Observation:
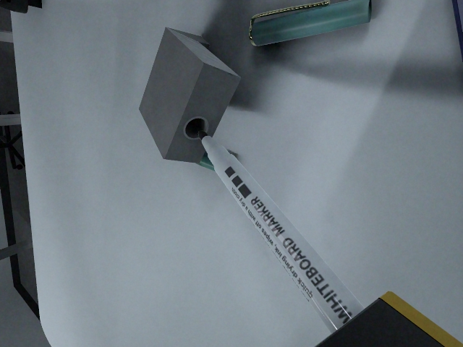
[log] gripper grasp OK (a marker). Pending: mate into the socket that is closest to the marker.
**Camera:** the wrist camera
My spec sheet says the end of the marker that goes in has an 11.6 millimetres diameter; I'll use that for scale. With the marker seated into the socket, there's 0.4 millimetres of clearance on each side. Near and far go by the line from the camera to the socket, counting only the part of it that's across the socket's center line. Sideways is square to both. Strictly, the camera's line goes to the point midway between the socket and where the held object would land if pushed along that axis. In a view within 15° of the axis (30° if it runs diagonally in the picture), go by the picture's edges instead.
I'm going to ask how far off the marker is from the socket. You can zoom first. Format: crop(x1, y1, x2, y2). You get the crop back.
crop(160, 100, 260, 200)
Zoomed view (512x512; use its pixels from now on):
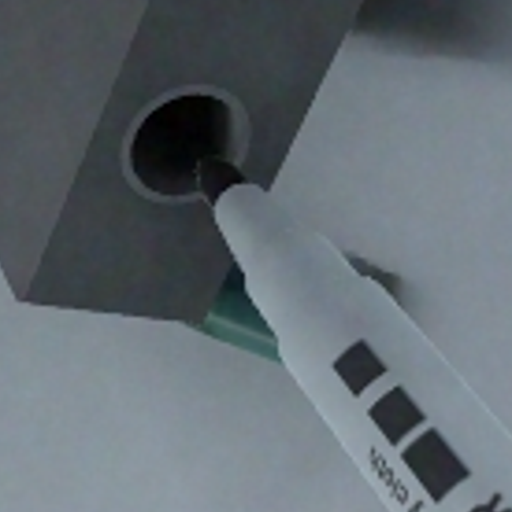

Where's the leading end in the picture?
[204, 161]

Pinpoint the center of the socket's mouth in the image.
[186, 146]

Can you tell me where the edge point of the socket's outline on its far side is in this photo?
[213, 183]

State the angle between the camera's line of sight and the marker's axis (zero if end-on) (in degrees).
40.1 degrees

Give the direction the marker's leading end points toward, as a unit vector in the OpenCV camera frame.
[-0.48, -0.61, 0.63]

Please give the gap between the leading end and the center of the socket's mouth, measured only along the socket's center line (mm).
1.7 mm

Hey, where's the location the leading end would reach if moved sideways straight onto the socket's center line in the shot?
[192, 154]

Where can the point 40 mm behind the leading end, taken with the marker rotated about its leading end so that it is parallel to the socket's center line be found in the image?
[378, 403]

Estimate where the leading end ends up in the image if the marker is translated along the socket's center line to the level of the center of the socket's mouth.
[198, 153]

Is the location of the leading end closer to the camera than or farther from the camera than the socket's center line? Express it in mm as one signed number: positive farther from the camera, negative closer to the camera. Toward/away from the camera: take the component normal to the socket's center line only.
+1.7

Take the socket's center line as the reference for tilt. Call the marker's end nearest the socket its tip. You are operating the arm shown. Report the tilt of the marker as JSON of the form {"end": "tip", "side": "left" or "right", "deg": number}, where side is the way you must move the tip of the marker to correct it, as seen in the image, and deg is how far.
{"end": "tip", "side": "right", "deg": 1.6}

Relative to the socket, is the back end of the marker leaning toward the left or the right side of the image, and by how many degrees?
Toward the right side, 1.6 degrees
